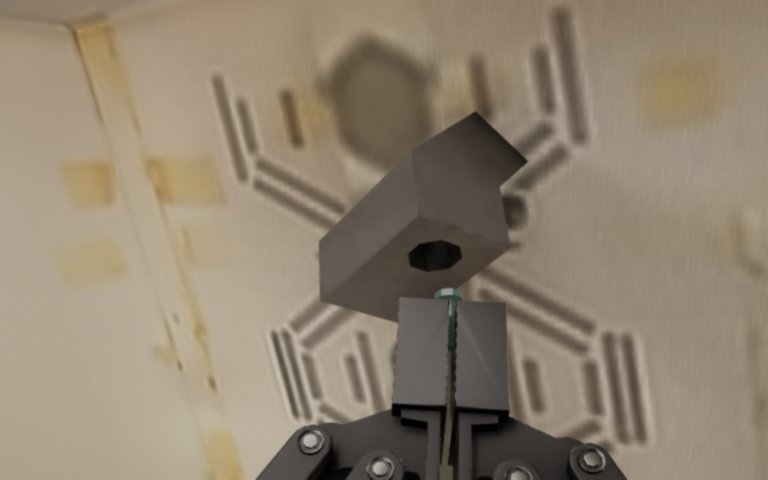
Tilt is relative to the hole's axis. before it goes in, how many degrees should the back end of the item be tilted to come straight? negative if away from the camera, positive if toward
+4.9°

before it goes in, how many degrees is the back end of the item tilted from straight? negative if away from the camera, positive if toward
-4.9°

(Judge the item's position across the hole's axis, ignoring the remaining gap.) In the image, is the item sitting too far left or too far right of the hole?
Right

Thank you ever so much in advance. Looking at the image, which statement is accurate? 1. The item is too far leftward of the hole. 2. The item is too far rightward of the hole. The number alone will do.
2

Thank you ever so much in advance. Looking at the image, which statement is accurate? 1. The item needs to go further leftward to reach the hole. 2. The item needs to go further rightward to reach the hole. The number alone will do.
1

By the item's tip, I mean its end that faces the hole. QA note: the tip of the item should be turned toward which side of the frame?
Left
